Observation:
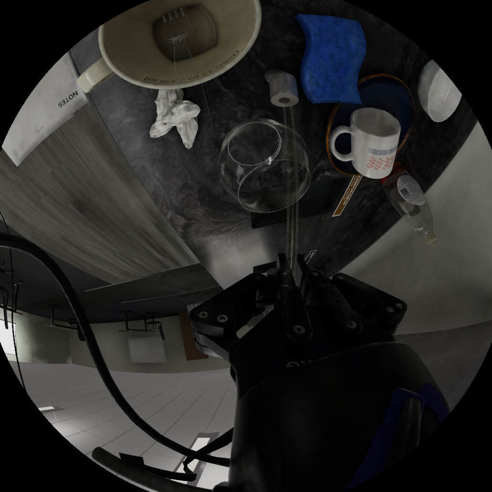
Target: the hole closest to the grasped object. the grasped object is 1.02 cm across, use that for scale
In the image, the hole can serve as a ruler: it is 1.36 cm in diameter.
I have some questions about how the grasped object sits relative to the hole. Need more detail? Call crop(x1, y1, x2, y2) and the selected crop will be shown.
crop(210, 70, 310, 170)
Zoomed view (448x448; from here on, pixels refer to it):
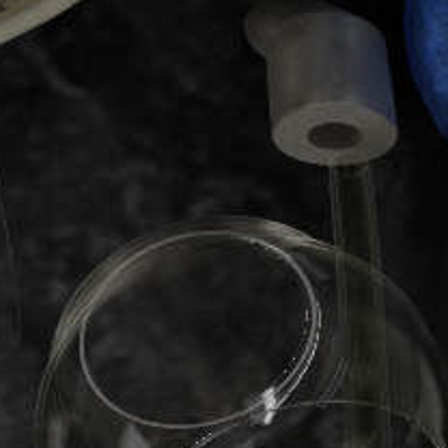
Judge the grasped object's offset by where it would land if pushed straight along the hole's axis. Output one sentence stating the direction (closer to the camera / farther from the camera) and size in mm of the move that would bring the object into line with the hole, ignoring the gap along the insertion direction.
Move it 2 mm closer to the camera.
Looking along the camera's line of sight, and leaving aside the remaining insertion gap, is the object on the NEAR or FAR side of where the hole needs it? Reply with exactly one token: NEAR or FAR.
FAR
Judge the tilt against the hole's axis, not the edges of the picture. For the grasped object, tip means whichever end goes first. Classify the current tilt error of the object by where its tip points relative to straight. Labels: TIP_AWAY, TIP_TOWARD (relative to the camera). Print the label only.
TIP_AWAY
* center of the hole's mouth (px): (335, 136)
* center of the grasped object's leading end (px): (349, 163)
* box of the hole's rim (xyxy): [307, 122, 362, 149]
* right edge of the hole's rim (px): (362, 136)
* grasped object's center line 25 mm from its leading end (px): (356, 238)
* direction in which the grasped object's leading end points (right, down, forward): [0.03, -1.00, -0.02]
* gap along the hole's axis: 7 mm
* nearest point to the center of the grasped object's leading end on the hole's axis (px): (337, 159)
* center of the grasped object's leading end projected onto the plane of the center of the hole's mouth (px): (346, 140)
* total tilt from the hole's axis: 12°
